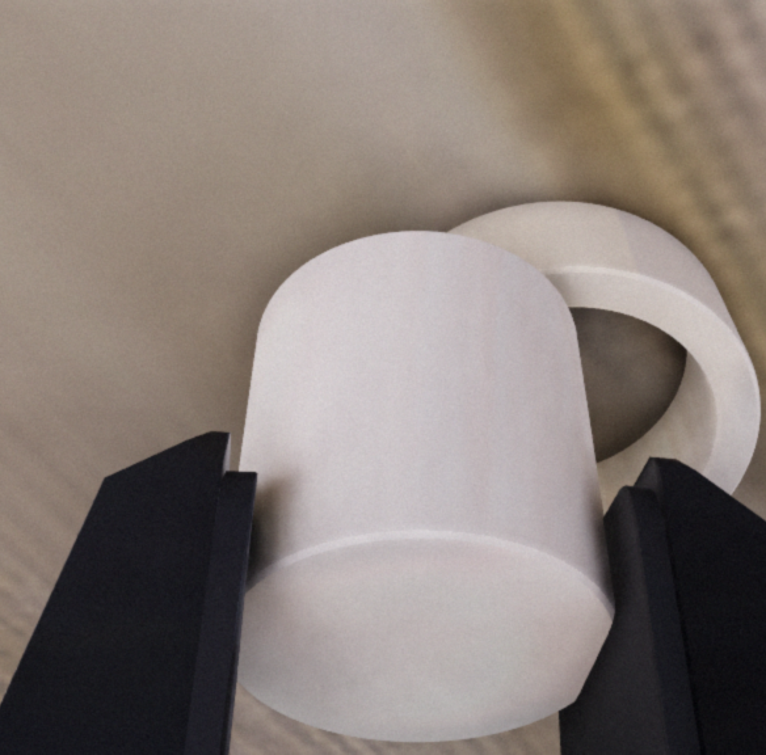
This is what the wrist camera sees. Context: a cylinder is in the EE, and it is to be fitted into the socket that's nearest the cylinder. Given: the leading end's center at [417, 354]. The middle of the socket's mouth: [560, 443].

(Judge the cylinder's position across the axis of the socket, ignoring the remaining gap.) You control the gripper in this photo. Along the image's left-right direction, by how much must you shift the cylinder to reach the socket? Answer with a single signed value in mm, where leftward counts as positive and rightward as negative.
-12.8 mm
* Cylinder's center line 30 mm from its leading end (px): [418, 644]
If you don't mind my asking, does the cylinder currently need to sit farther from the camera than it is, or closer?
farther
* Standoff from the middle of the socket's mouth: 5.9 mm
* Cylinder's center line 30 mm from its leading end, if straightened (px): [423, 593]
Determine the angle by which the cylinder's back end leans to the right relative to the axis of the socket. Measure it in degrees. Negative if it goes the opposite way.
-2
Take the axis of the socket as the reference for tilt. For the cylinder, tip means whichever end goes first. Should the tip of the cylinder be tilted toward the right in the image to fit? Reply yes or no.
no
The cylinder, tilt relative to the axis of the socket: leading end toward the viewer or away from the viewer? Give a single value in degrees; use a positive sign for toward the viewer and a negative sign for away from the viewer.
11
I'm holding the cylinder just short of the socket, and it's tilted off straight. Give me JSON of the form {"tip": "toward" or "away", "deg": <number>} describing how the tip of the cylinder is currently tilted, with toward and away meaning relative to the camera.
{"tip": "toward", "deg": 11}
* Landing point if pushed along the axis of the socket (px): [416, 321]
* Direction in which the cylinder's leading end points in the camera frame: [-0.01, -0.72, 0.70]
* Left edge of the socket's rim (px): [404, 462]
